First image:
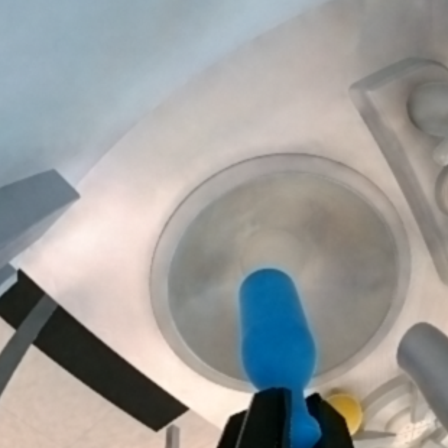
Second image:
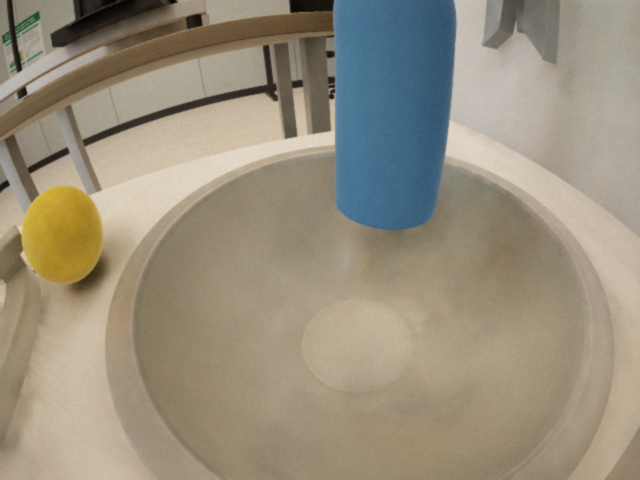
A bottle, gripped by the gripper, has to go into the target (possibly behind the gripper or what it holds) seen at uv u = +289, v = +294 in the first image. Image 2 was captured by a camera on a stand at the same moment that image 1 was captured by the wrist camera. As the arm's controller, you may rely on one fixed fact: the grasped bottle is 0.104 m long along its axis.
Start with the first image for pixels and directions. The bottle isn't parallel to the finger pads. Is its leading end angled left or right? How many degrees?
0°
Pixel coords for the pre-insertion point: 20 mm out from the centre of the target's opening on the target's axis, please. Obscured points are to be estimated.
(297, 311)
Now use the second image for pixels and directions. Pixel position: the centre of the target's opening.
(368, 237)
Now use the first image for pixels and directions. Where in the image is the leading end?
(267, 294)
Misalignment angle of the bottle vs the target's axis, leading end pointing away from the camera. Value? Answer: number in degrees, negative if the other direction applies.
2
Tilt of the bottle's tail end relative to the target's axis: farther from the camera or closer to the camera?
closer
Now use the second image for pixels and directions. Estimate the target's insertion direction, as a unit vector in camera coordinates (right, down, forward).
[0.07, 0.77, 0.63]
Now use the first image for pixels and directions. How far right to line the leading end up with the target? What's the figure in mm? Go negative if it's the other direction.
11.6
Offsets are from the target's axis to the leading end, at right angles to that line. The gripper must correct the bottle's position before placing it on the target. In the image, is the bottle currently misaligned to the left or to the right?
To the left
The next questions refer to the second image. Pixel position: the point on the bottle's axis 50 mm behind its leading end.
(394, 38)
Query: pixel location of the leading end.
(385, 203)
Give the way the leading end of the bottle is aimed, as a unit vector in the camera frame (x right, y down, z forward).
[0.03, 0.81, 0.59]
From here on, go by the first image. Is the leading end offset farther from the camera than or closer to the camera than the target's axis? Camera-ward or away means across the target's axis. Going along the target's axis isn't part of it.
closer
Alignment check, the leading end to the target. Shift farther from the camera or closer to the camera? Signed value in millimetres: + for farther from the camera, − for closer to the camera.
7.5
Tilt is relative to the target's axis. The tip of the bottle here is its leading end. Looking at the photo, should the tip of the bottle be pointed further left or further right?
It should be pointed further left.
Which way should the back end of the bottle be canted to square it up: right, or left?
It should be canted right.
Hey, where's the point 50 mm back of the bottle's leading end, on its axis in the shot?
(276, 344)
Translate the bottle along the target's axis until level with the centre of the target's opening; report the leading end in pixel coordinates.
(266, 291)
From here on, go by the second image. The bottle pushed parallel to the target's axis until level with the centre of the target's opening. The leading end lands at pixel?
(384, 213)
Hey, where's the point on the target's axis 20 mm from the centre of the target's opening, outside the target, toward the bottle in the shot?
(370, 175)
